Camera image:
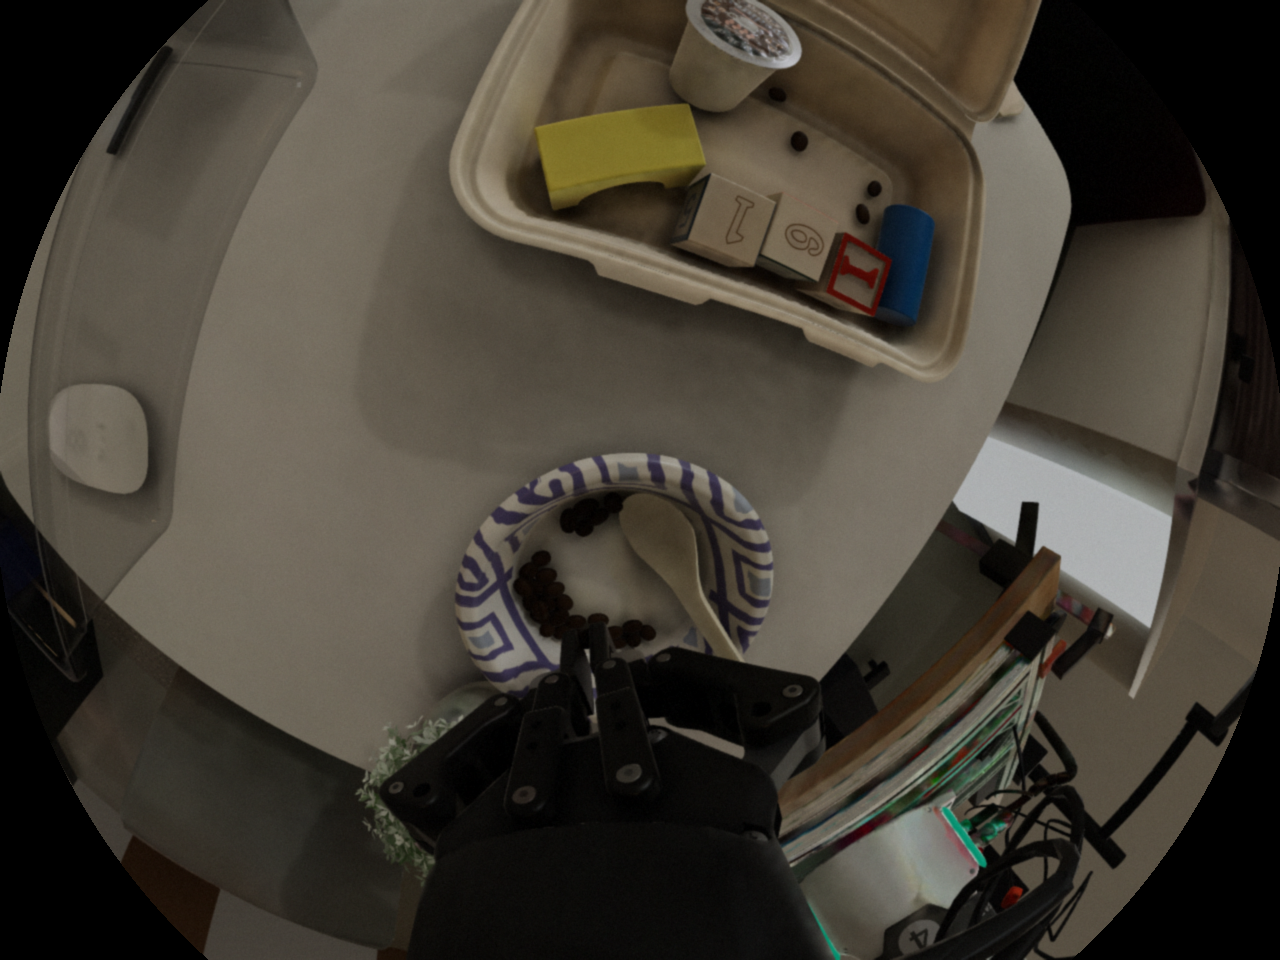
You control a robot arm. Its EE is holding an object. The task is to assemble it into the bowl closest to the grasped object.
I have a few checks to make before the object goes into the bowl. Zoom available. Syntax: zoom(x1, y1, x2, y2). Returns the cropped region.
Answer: zoom(170, 250, 880, 960)
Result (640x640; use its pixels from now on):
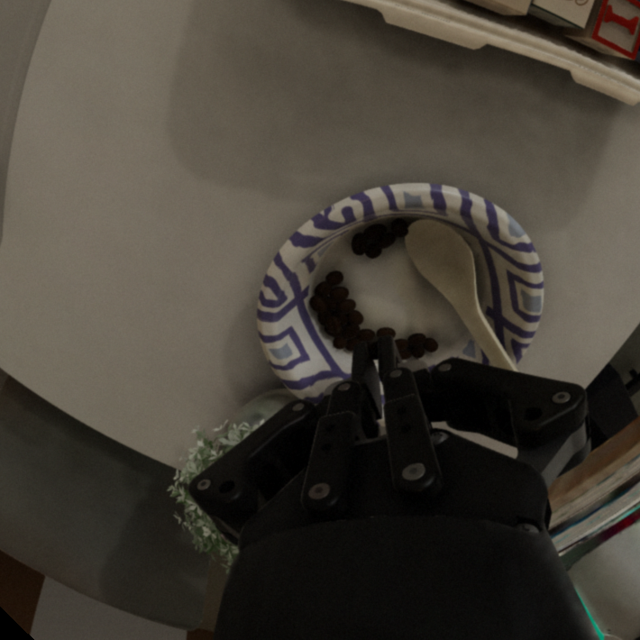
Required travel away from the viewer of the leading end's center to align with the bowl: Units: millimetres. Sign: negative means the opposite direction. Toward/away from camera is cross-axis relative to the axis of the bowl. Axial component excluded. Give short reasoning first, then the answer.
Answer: Leading end at (376, 349), bowl at (409, 331)
Gap along the axis ≈ 7.2 mm
Pushed straight in, it lands at (374, 340)
Its miss has a component of 1.1 px away from the viewer
Scale that way ≈ 1.57 px/mm
Offset = 1.1 / 1.57 = 0.7 mm
Answer: -0.7
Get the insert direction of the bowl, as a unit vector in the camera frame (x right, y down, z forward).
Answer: [-0.21, -0.32, 0.93]
